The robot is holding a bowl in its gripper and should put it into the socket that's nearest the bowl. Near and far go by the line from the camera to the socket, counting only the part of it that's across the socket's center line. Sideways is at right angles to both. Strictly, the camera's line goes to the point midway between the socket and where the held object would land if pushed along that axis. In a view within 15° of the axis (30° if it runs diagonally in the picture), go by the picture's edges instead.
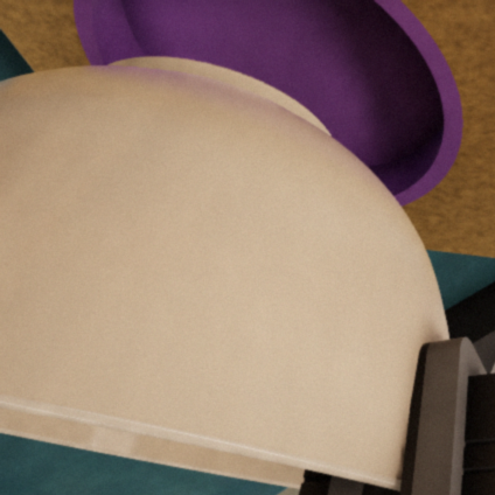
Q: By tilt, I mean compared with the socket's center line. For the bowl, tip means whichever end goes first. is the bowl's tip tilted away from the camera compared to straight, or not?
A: no
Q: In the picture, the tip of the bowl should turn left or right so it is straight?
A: right
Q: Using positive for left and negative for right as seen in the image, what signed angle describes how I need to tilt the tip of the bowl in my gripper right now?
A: -10°
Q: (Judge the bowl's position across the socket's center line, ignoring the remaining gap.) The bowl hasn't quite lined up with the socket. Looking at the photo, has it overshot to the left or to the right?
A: It has overshot to the left.
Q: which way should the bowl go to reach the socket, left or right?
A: right
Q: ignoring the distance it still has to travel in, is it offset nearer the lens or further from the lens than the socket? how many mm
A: nearer the lens, 6.1 mm
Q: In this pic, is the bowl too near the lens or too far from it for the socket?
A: Too near
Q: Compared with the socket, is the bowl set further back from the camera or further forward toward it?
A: Further forward
